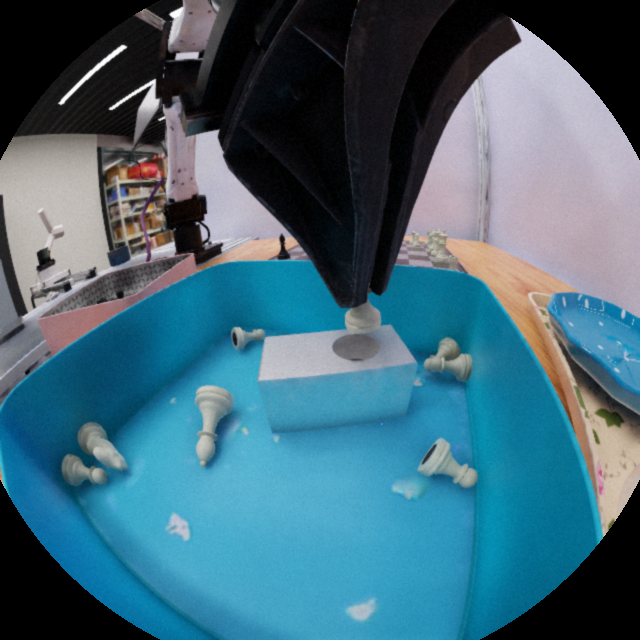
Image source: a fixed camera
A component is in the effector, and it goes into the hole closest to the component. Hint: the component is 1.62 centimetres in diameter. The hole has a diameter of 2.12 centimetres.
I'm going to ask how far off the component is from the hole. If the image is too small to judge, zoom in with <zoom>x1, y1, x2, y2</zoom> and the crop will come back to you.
<zoom>320, 280, 430, 390</zoom>
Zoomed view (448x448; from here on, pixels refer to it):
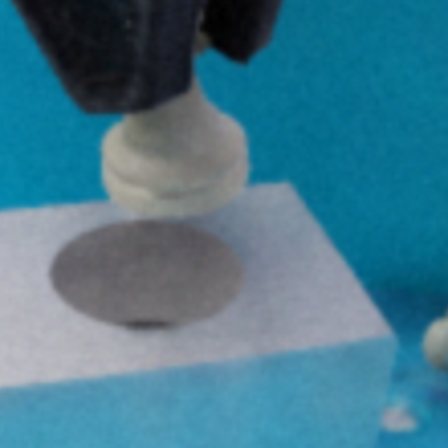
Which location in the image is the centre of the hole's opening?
(147, 270)
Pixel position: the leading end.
(176, 177)
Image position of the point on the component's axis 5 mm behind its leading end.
(173, 138)
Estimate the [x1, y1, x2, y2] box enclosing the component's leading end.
[103, 140, 249, 219]
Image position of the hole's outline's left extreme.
(50, 267)
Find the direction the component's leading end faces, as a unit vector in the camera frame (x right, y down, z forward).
[0.15, 0.85, 0.51]
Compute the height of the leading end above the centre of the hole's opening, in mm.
7.7
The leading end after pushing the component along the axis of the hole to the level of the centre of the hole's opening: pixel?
(174, 236)
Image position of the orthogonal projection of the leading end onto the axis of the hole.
(148, 209)
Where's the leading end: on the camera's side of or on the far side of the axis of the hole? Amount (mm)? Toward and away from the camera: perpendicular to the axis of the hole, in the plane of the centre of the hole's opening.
7.1 mm to the far side
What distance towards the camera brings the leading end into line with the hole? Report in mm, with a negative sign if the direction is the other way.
7.1
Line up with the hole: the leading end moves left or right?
Left
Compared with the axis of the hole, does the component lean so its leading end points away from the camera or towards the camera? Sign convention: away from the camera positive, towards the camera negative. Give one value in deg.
4
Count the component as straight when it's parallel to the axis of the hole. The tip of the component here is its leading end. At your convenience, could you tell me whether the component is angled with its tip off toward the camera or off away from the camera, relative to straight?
Away
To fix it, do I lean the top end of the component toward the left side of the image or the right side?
Right side
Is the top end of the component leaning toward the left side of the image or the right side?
Left side
